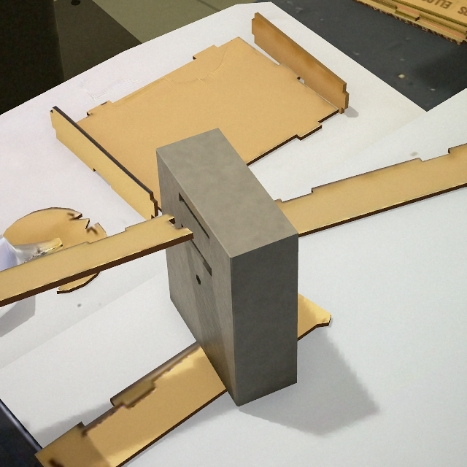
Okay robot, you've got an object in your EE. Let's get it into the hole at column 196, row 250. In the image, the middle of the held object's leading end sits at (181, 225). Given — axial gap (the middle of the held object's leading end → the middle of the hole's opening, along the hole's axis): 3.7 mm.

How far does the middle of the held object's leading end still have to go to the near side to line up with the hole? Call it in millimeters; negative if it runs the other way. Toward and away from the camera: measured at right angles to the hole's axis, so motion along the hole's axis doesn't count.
-5.9
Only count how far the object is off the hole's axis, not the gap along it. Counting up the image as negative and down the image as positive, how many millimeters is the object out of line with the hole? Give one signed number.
-10.8 mm
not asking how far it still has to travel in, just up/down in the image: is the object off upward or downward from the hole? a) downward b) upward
b
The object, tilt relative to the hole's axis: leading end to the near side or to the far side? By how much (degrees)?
1.2° to the far side
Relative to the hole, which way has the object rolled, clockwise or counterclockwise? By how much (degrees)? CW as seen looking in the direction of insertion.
21.9° counterclockwise
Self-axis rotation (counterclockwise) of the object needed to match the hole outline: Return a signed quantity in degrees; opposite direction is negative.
-21.9
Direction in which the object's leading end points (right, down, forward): [0.90, -0.32, 0.31]
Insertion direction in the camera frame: [0.90, -0.33, 0.29]
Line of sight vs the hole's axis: 74.8°
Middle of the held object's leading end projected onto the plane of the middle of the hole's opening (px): (190, 222)
